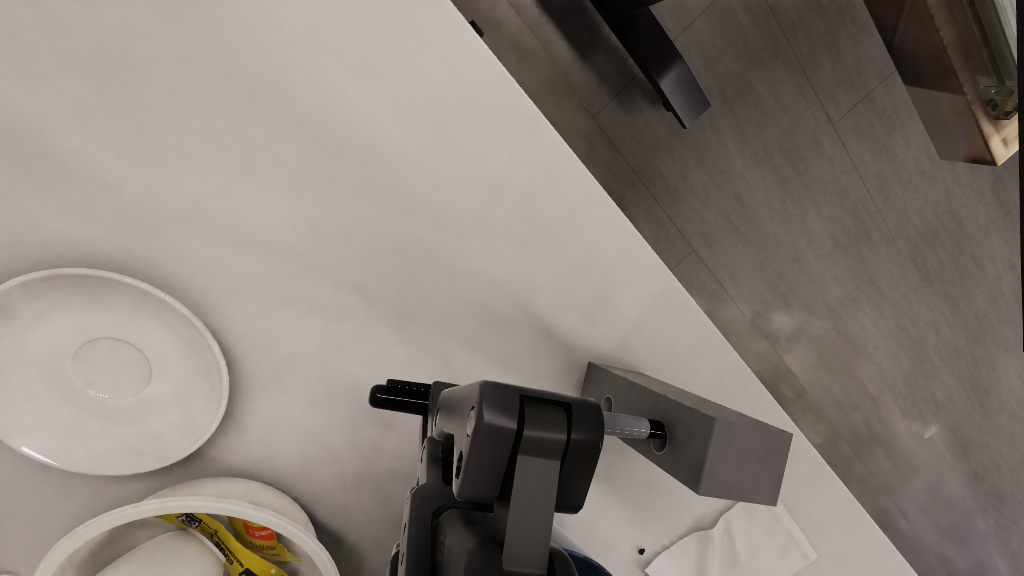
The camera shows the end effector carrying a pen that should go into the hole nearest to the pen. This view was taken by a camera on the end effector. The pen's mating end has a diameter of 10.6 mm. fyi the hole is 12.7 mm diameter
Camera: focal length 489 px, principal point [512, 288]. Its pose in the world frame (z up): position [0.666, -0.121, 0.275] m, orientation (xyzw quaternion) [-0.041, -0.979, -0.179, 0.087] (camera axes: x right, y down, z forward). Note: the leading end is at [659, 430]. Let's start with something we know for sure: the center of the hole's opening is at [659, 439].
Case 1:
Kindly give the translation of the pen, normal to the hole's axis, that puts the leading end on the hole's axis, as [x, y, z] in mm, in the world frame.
[1.6, 4.2, 0.6]
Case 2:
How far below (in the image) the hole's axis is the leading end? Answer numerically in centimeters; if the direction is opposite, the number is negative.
-0.42
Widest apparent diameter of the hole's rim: 27 px
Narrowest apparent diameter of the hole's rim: 16 px
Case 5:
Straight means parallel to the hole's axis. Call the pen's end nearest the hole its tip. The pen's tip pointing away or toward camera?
away
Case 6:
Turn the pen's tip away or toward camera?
toward
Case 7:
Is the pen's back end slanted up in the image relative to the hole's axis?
No
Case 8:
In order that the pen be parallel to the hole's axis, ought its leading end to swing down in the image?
Yes
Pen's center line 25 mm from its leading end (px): [616, 424]
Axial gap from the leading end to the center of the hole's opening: 0.14 cm
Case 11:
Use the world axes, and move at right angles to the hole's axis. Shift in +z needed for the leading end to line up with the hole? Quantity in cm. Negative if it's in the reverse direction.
0.06
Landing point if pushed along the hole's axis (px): [662, 430]
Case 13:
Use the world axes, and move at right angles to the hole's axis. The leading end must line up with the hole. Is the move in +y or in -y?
+y
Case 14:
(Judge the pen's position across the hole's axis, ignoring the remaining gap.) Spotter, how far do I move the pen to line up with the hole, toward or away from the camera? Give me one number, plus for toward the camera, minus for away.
-1.8 mm
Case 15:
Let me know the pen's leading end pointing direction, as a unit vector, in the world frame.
[-0.93, 0.35, -0.07]
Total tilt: 4°
